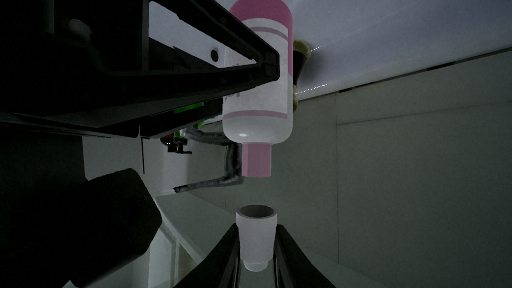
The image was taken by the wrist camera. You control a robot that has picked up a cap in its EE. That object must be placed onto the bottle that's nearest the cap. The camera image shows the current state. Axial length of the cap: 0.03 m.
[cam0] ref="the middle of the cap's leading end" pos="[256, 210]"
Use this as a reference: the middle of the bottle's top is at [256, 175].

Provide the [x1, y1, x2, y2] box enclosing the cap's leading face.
[236, 203, 277, 219]
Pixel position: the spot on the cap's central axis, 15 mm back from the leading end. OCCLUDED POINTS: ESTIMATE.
[256, 236]
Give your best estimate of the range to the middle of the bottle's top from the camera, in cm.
9.7 cm
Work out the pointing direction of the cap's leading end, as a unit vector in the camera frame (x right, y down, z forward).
[0.02, -1.00, 0.05]
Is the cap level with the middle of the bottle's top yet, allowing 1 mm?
No
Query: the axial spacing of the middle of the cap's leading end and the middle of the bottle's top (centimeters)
1.96
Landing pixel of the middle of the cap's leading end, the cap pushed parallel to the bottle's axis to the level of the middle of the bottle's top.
[257, 176]
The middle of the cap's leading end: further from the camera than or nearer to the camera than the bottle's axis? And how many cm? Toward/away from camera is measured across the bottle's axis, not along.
Can't tell exactly from this view: somewhere between 1.90 cm nearer and 0.00 cm. A closer look or another angle would help.
